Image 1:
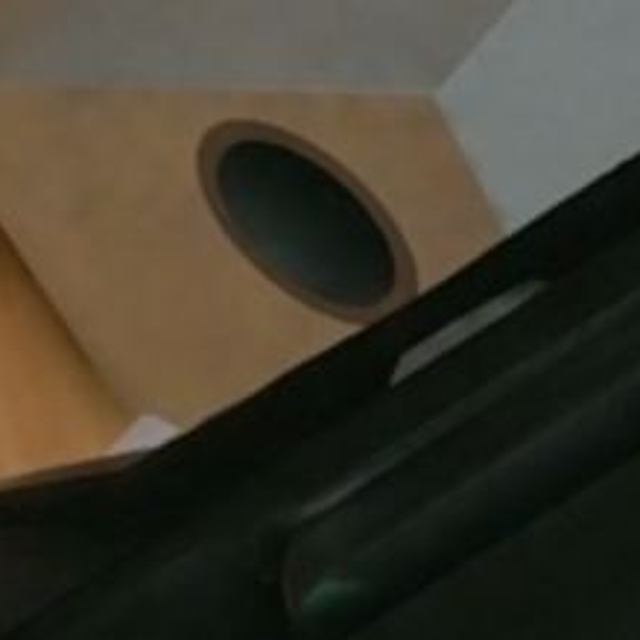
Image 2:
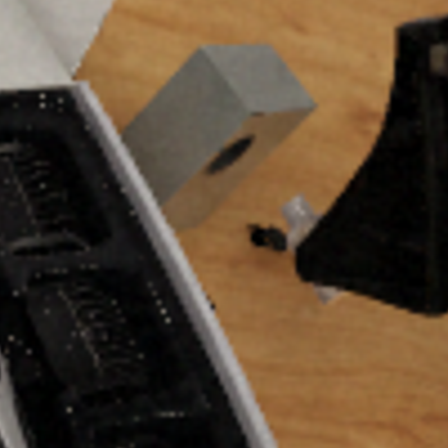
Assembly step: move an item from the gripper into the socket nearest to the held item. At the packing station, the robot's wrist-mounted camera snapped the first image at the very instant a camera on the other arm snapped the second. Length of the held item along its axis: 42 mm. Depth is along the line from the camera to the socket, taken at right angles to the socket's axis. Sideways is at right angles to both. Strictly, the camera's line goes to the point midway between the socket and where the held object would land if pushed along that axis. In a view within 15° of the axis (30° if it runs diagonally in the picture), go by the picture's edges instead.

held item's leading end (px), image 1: (187, 460)
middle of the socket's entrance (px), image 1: (304, 225)
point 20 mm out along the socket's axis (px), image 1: (186, 360)
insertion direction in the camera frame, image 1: [0.63, -0.65, 0.43]
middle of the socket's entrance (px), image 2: (229, 155)
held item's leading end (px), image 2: (291, 201)
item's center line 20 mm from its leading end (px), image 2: (316, 245)
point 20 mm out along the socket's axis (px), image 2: (257, 194)
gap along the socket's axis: 32 mm
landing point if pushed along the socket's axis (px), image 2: (246, 138)
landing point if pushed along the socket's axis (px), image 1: (381, 231)
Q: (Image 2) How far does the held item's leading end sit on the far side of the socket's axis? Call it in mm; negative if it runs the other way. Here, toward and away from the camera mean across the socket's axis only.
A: -5
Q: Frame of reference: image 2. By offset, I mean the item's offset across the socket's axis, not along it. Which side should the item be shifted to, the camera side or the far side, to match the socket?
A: The far side, 5 mm.
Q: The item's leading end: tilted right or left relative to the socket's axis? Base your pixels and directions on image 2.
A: right
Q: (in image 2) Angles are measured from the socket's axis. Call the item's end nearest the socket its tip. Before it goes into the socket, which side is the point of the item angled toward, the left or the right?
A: It's angled toward the right.
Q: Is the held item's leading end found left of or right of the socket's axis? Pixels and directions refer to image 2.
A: right
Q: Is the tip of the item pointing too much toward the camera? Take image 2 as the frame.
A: Yes
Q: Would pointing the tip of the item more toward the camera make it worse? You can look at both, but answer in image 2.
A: Yes
